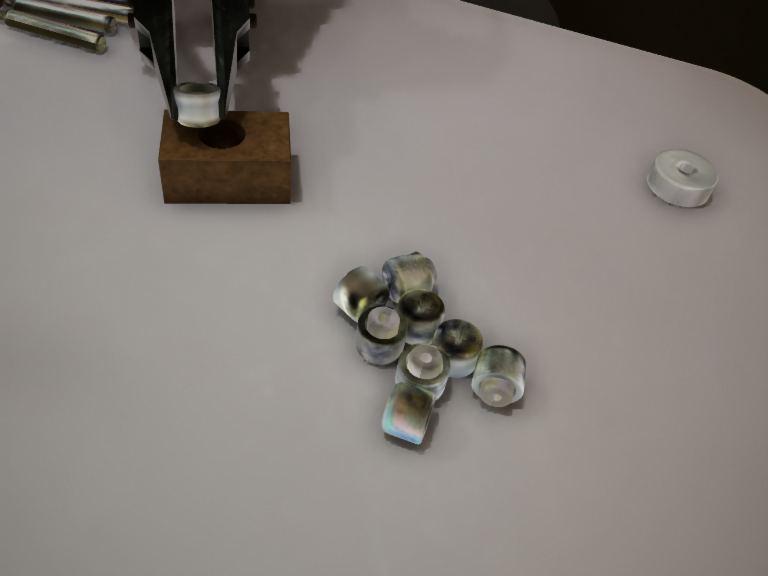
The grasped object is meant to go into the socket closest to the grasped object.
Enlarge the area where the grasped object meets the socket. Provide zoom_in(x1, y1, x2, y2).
zoom_in(100, 40, 280, 220)
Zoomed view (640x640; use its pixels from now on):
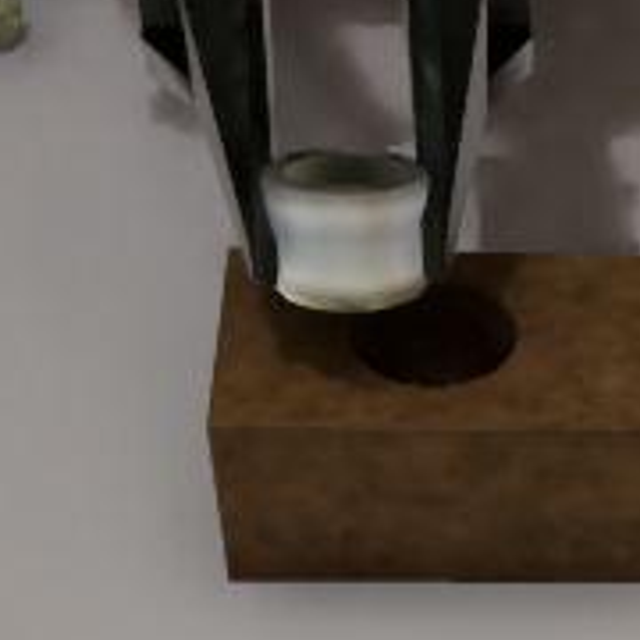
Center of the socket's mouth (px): [433, 333]
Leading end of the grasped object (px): [352, 293]
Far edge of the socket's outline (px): [429, 282]
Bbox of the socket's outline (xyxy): [348, 282, 517, 386]
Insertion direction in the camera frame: [-0.11, 0.65, 0.75]
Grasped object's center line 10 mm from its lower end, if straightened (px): [344, 203]
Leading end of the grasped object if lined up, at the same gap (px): [430, 280]
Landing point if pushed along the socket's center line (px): [357, 346]
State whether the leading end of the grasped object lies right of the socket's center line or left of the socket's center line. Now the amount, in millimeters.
7.2 mm left
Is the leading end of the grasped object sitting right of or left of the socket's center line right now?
Left
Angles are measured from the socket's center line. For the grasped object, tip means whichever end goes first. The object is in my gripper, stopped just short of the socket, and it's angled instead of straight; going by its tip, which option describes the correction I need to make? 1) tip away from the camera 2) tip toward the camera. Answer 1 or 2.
1
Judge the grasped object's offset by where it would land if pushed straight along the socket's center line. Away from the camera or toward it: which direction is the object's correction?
Away from the camera.
